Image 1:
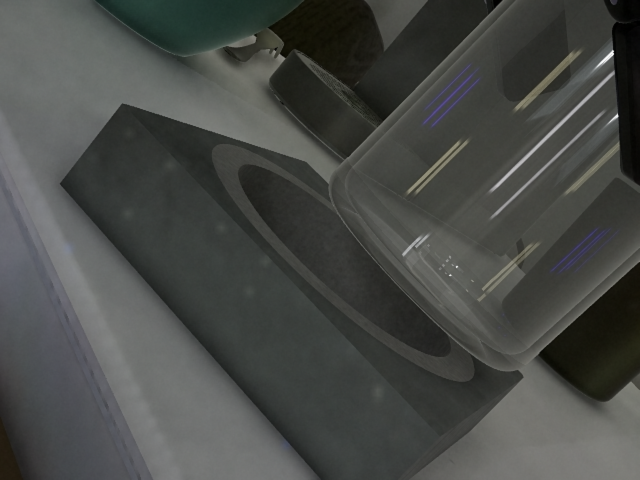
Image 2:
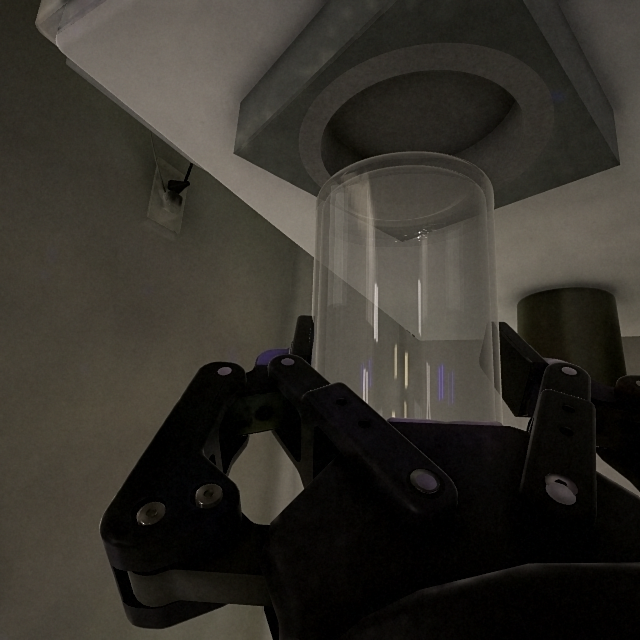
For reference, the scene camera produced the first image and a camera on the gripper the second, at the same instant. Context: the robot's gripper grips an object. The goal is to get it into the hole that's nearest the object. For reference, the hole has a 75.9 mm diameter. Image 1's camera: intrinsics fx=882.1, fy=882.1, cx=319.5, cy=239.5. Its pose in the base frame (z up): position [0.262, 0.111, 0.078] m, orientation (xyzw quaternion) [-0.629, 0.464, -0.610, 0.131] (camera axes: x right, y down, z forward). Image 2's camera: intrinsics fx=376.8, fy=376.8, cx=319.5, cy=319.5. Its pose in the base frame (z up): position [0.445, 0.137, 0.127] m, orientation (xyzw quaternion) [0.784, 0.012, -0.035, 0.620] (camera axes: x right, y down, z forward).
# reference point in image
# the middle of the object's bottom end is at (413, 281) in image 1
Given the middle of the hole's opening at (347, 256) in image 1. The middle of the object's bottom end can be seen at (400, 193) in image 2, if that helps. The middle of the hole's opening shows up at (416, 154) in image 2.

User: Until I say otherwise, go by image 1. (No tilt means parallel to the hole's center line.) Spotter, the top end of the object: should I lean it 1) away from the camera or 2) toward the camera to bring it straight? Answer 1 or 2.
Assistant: 2
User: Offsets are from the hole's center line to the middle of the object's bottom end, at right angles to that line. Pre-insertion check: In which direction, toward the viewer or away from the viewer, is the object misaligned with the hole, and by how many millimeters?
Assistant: Away from the viewer, 6.9 mm
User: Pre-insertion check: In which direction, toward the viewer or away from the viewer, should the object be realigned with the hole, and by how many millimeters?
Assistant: Toward the viewer, 6.9 mm
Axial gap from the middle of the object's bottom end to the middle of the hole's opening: 5.9 mm
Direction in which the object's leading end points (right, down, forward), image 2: [0.03, -0.99, 0.14]
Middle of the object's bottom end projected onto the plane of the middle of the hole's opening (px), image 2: (400, 182)
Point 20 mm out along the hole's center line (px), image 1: (395, 202)
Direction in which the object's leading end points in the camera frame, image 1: [-0.70, 0.70, 0.15]
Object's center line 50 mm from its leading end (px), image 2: (400, 305)
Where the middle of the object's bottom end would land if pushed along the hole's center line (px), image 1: (398, 296)
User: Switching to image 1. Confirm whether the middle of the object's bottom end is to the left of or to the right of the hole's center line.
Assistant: Right
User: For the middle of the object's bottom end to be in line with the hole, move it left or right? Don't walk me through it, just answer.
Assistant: Left
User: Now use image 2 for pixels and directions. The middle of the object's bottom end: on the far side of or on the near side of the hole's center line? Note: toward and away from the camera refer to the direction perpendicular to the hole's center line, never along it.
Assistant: Far side
